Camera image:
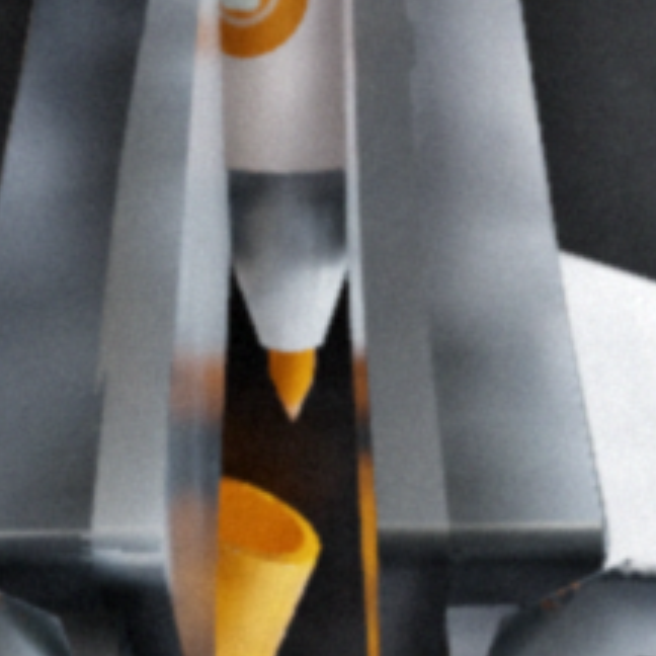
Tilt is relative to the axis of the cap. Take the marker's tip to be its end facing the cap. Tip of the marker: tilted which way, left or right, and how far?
23° to the right
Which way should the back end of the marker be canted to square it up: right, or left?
It should be canted right.
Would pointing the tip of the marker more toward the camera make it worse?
No
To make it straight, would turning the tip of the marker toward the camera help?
Yes
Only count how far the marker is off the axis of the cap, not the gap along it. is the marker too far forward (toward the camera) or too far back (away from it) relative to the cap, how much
too far forward, 3.2 mm
